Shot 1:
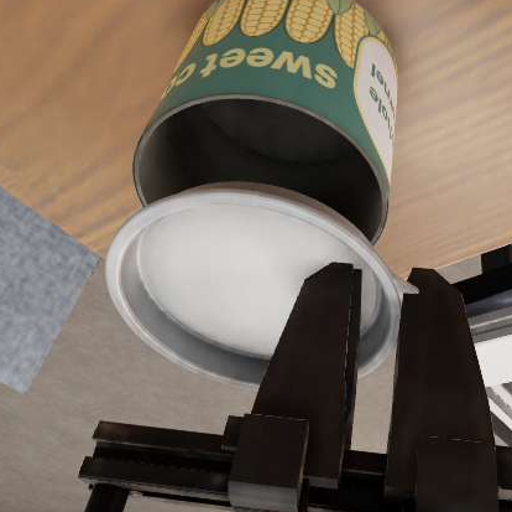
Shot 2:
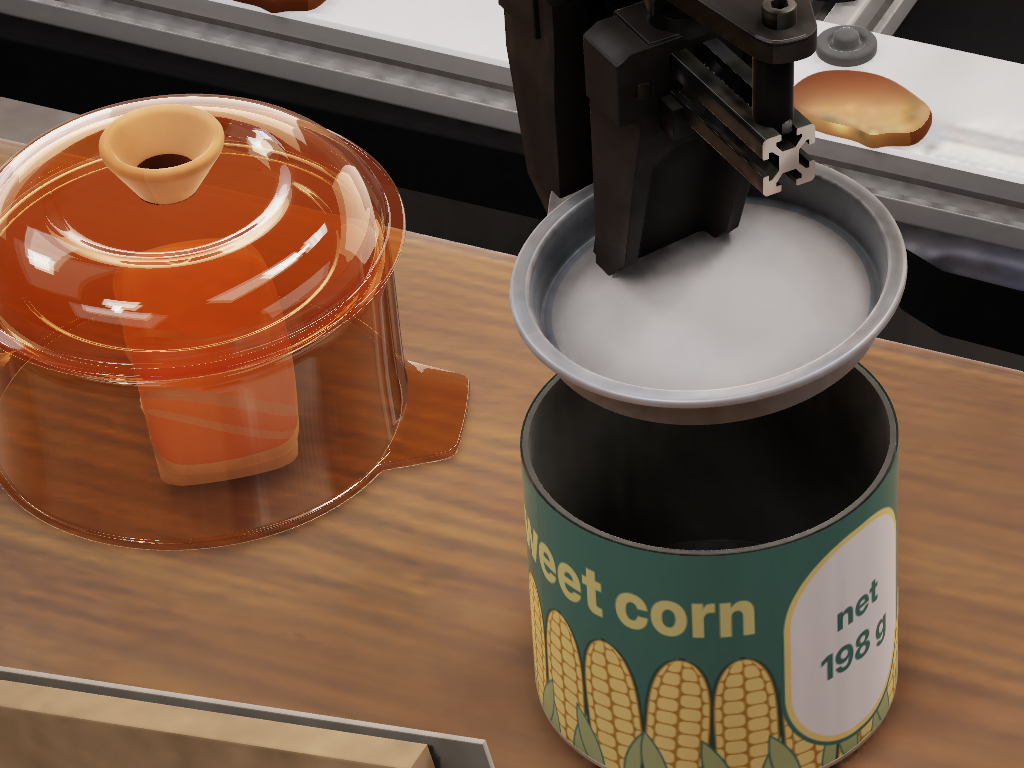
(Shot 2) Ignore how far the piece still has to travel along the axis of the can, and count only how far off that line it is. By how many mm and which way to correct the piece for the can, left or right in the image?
1 mm left
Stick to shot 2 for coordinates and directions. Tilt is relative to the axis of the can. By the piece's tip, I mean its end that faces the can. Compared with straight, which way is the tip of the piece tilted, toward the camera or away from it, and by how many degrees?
Away from the camera, 3°
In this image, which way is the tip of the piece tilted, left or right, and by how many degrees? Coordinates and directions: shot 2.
Right, 4 degrees
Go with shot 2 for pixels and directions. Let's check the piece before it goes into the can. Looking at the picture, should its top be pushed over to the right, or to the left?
Right
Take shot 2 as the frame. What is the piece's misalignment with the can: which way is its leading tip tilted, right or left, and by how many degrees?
Right, 4 degrees
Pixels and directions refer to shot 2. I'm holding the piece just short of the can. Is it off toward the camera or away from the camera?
It's off away from the camera.
